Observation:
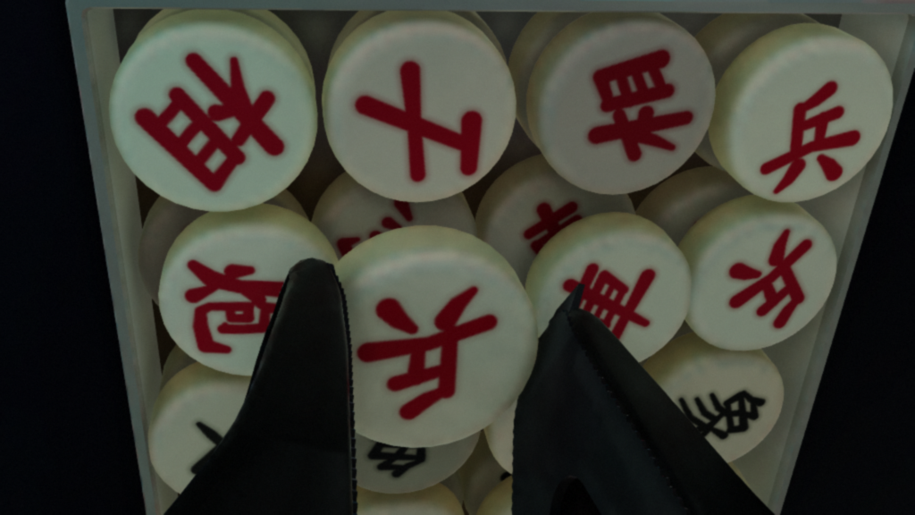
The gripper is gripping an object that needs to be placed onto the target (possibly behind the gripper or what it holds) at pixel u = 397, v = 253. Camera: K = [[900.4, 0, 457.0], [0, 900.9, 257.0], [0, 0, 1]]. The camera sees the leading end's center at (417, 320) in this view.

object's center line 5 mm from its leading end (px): (423, 340)
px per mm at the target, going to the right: 6.4
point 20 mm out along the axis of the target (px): (414, 322)
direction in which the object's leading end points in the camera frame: [-0.17, -0.42, 0.89]
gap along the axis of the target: 31.9 mm
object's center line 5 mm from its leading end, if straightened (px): (423, 343)
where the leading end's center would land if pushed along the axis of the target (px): (389, 206)
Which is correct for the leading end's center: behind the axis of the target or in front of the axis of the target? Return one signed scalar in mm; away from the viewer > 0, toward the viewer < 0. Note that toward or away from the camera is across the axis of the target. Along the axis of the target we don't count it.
-8.2
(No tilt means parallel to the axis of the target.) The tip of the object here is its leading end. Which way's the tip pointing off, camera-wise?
Away from the camera.
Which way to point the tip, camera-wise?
Toward the camera.
